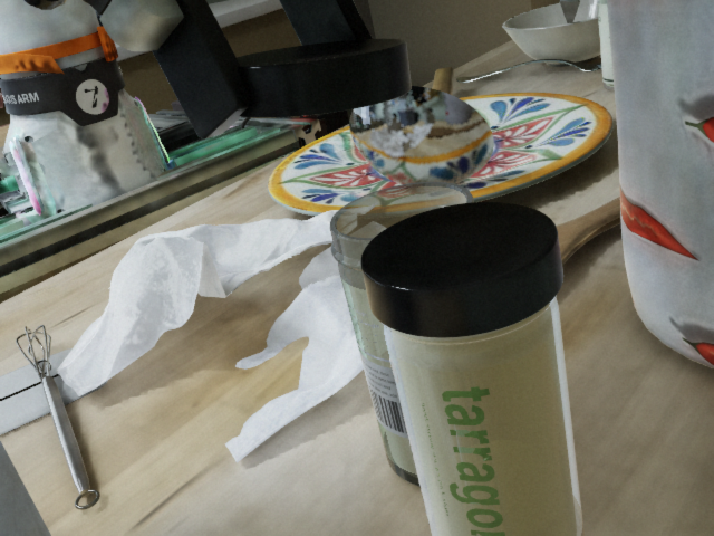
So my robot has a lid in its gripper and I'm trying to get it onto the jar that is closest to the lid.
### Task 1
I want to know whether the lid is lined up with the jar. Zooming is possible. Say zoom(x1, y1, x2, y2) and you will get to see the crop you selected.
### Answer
zoom(100, 0, 520, 420)
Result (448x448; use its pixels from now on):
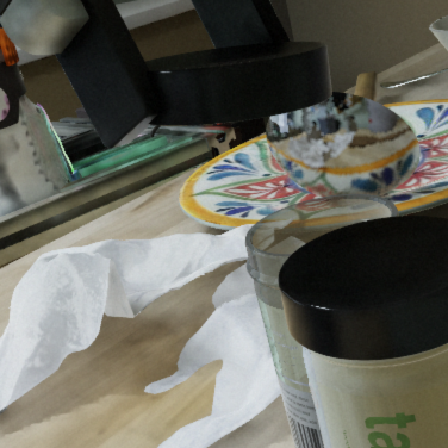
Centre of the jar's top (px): (320, 222)
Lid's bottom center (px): (233, 105)
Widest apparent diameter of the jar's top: 155 px
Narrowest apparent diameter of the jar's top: 55 px
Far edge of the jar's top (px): (312, 198)
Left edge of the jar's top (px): (243, 240)
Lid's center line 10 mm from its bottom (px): (228, 66)
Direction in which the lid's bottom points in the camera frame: [0.11, 0.92, 0.37]
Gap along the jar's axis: 42.4 mm
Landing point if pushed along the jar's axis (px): (268, 249)
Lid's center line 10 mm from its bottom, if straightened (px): (224, 67)
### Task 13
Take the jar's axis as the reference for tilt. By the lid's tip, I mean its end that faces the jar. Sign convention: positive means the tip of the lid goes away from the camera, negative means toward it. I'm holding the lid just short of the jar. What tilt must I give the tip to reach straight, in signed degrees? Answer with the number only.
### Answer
3
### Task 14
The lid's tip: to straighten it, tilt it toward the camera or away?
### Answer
Away, by 3°.
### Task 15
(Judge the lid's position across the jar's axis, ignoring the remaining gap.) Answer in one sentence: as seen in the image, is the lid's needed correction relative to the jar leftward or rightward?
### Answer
Its needed correction is rightward.
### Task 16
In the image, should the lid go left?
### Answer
No
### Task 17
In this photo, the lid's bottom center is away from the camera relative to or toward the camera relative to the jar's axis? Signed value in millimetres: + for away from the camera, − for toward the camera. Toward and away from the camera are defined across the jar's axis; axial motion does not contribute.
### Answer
-12.1
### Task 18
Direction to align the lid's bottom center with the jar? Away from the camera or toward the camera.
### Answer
Away
